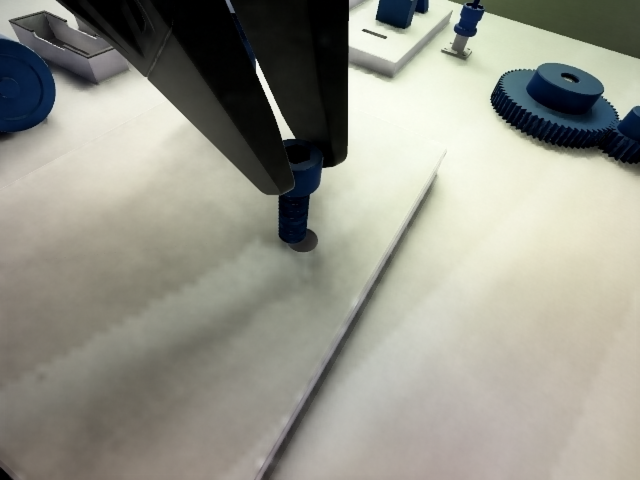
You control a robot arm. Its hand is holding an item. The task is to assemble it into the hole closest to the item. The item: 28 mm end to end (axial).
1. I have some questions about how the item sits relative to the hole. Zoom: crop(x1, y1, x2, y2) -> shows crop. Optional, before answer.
crop(220, 140, 360, 280)
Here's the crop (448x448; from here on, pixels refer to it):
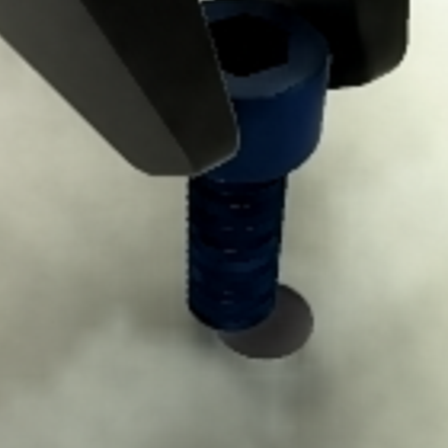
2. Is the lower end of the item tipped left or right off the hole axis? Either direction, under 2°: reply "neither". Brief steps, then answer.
Lower end at [231, 300]
20 mm back along its center line: [239, 132]
If it were straight, that would be at [244, 137]
The difference has a component of 5.3 px left
At about 12.87 px/mm, that's 5.3 / 12.87 = 0.4 mm
Its tail end leans asin(0.4 / 20) = 1° that way, so its lower end points right
Answer: neither
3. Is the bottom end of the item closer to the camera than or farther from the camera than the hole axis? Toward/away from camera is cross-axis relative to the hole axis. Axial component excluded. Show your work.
Lower end at [231, 300], hole at [263, 318]
Gap along the axis ≈ 0.2 mm
Pushed straight in, it lands at [231, 301]
Its miss has a component of 13.4 px farther from the camera
Scale that way ≈ 8.49 px/mm
Offset = 13.4 / 8.49 = 1.6 mm
Answer: farther
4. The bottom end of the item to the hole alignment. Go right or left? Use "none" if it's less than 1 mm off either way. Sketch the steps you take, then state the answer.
Lower end at [231, 300], hole at [263, 318]
Gap along the axis ≈ 0.2 mm
Pushed straight in, it lands at [231, 301]
Its miss has a component of 33.3 px left
Scale that way ≈ 10.94 px/mm
Offset = 33.3 / 10.94 = 3.0 mm
Answer: right
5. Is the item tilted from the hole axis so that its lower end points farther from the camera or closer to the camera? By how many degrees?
1° closer
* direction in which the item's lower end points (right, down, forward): [-0.09, 0.64, 0.76]
